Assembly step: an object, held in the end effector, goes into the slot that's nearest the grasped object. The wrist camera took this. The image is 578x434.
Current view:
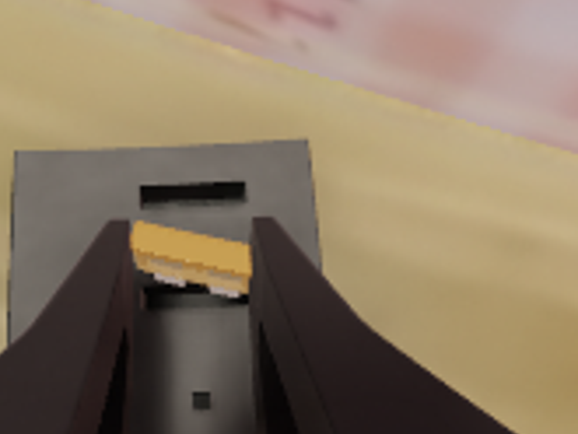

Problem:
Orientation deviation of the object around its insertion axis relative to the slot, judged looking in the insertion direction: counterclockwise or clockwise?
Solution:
clockwise

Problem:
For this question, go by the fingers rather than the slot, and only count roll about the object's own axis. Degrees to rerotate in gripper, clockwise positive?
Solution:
-15.3°

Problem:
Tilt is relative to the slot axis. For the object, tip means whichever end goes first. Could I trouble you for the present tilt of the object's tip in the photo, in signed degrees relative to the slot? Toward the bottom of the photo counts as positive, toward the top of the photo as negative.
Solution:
+8.6°
